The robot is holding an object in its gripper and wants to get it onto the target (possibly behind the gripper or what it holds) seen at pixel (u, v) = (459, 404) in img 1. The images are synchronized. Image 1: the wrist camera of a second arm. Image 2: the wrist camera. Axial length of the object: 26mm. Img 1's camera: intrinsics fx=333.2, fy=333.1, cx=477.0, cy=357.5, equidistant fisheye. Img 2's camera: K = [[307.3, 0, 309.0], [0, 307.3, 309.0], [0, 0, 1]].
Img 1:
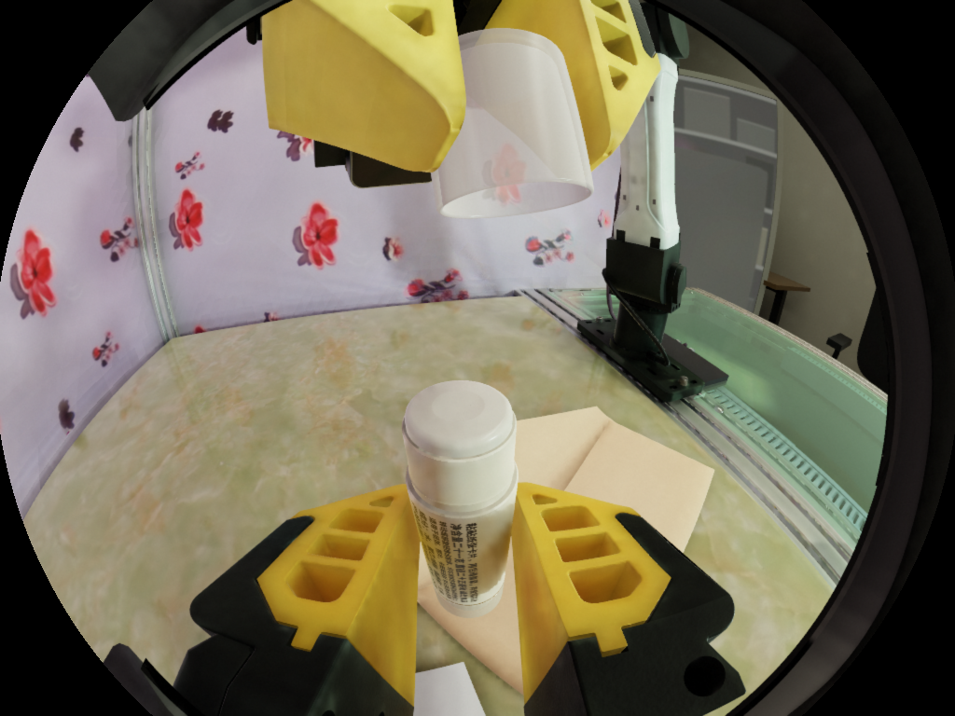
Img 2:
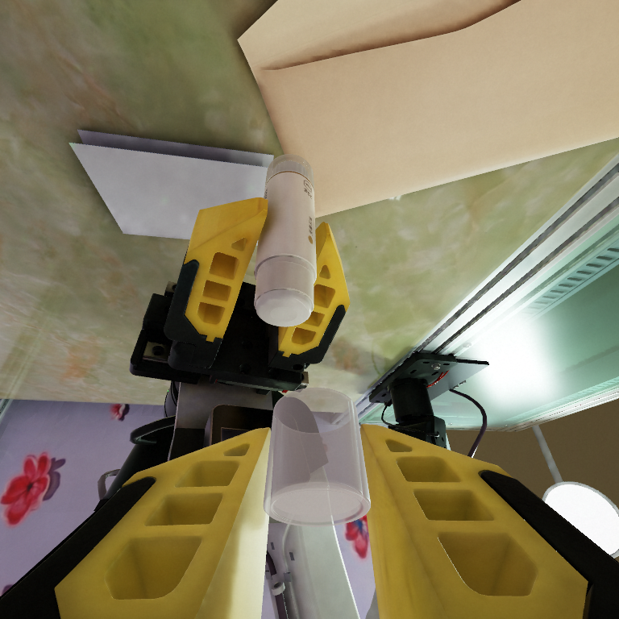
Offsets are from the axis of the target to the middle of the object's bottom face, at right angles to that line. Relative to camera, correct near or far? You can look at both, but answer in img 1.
Near
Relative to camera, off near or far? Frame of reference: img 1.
Far
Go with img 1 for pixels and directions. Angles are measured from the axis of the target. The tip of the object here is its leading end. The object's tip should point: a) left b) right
a
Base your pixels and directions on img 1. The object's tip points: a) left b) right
b
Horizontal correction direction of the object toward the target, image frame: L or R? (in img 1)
L
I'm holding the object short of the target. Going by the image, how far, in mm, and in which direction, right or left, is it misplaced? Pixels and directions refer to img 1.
9.1 mm, right
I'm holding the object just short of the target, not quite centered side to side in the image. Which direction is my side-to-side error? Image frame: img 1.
Rightward.
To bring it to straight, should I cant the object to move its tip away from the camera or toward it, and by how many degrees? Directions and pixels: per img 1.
Tip away from the camera, 14°
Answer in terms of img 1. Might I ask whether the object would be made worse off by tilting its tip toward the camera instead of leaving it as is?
Yes
